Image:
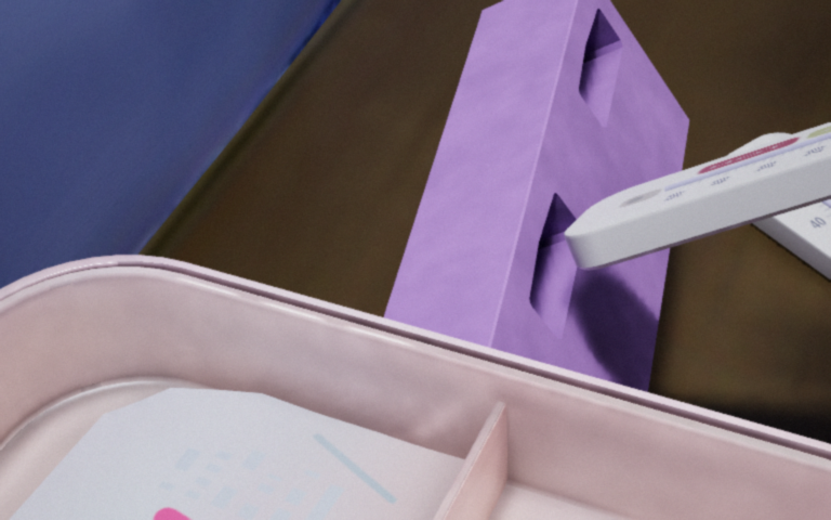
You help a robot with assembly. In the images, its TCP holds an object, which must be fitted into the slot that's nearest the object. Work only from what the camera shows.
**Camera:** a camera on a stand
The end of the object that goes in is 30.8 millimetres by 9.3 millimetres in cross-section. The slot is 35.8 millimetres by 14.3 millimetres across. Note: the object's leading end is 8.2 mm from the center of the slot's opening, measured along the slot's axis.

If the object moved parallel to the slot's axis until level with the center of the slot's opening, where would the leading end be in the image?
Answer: (549, 249)
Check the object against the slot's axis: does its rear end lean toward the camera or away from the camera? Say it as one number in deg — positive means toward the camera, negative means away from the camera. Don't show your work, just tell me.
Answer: -1
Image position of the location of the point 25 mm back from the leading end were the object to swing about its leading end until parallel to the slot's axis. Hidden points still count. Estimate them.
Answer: (685, 201)
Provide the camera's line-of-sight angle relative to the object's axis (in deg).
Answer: 65
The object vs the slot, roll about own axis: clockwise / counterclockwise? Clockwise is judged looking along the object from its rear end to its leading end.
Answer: clockwise
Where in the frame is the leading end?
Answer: (581, 237)
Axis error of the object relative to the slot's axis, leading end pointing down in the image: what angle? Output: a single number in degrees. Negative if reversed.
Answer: -1
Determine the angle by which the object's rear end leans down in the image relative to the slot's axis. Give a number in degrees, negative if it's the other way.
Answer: +1
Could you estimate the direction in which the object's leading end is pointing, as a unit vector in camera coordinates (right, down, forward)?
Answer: [-0.82, 0.27, 0.51]
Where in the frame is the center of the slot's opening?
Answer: (556, 262)
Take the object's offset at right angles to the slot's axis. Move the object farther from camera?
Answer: Yes
